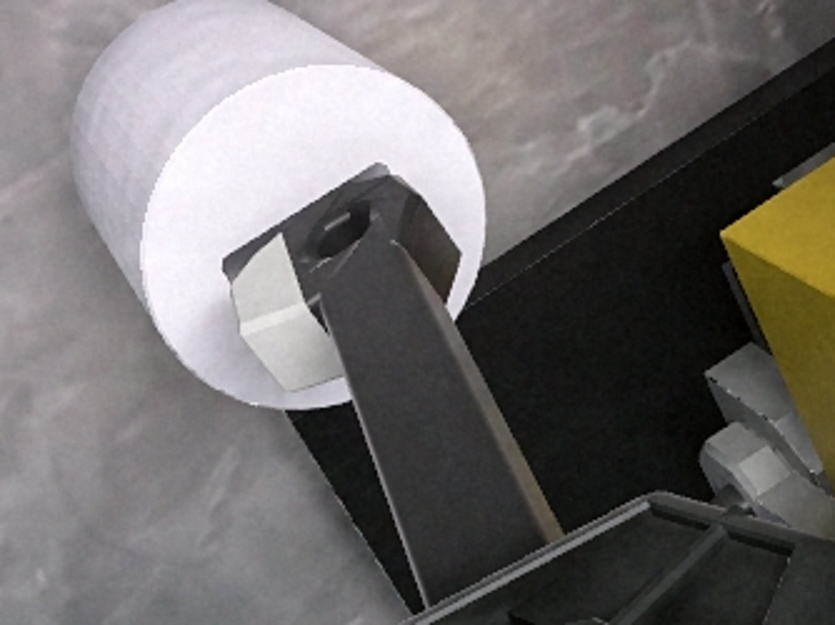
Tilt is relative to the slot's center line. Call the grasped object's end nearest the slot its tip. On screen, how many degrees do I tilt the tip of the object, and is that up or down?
5.4°, down
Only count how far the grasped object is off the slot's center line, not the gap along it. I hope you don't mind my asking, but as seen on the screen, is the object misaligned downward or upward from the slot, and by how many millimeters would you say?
Upward, 6.4 mm
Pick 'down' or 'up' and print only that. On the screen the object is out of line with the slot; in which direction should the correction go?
down
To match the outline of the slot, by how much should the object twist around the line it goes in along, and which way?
Clockwise, 7.1°.
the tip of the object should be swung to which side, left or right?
left
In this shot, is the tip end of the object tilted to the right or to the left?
It's tilted to the right.
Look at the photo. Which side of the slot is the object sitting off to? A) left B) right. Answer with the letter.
A
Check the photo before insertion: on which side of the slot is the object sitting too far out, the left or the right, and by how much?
The left, 4.3 mm
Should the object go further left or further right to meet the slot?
right
